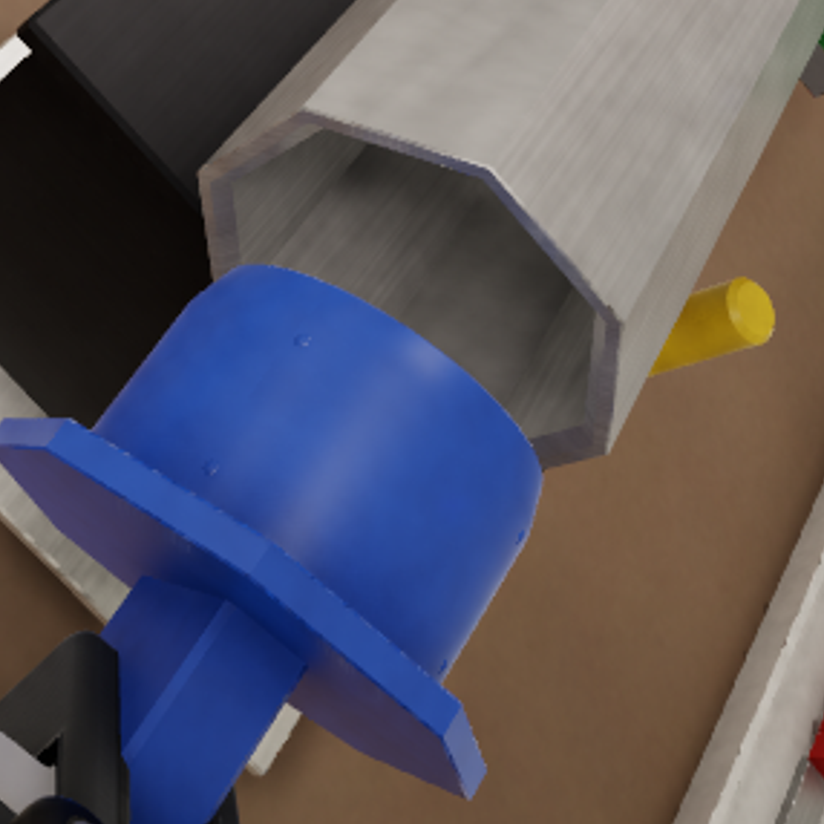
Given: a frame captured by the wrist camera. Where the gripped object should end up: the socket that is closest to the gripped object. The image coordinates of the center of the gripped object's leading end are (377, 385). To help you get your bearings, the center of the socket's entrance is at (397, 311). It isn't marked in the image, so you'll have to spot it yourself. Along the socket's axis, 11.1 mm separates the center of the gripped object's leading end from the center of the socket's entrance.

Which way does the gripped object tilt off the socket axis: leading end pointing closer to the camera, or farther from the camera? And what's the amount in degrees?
16° closer
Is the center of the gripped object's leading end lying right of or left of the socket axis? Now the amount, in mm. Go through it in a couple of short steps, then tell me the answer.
Leading end at (377, 385), socket at (397, 311)
Gap along the axis ≈ 11.1 mm
Pushed straight in, it lands at (419, 325)
Its miss has a component of 25.8 px right
Scale that way ≈ 7.96 px/mm
Offset = 25.8 / 7.96 = 3.2 mm
Answer: 3.2 mm right
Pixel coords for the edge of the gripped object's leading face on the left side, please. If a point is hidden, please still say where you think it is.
(223, 276)
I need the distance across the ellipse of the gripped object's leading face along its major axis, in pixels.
386
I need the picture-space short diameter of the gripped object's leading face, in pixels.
120
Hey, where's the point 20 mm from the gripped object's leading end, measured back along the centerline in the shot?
(285, 522)
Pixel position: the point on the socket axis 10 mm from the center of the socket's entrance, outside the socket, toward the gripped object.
(359, 365)
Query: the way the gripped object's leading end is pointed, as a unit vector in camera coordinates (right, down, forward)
[0.56, -0.73, 0.40]
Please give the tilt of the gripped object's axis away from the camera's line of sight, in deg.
72
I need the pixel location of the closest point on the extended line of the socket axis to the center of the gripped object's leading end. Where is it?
(355, 371)
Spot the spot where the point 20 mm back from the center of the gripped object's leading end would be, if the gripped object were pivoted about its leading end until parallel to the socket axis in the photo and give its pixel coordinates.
(294, 507)
